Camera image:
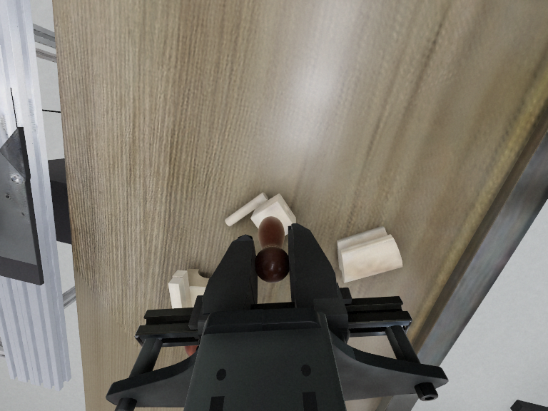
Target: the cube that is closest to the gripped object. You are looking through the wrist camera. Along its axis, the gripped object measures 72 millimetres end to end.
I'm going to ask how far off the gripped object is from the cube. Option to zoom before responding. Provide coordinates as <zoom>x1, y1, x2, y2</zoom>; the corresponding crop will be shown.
<zoom>220, 170, 350, 300</zoom>
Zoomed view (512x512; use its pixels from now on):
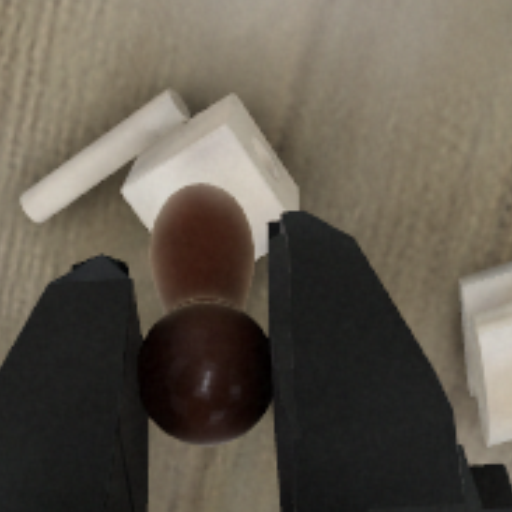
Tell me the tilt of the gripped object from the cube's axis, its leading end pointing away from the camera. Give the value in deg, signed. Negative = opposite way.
7
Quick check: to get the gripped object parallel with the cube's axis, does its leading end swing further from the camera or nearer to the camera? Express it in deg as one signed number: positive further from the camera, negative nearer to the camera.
-7
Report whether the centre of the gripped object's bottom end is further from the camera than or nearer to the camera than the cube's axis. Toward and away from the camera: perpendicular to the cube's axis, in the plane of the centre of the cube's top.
nearer
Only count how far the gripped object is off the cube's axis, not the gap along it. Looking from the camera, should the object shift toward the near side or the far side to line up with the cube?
Far side
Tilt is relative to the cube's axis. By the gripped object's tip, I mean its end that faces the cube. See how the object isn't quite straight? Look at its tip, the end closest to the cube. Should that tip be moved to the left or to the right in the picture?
Right
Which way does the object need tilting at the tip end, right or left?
Right
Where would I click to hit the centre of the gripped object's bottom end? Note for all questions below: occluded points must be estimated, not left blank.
(201, 224)
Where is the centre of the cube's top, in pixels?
(209, 213)
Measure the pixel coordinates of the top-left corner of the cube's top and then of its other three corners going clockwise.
(117, 190), (226, 124), (301, 235), (193, 296)
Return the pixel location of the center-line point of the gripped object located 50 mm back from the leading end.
(204, 329)
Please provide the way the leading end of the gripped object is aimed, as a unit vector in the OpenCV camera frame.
[-0.02, -0.21, 0.98]
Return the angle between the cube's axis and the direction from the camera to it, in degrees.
23°
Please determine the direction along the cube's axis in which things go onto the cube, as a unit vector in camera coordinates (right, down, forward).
[0.09, -0.30, 0.95]
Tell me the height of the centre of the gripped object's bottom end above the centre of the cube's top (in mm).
19.4 mm
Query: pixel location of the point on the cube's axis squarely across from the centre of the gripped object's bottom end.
(200, 250)
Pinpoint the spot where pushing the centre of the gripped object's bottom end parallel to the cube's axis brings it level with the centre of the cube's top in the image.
(210, 189)
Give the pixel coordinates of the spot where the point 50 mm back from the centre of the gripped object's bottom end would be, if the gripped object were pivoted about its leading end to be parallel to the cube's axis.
(165, 360)
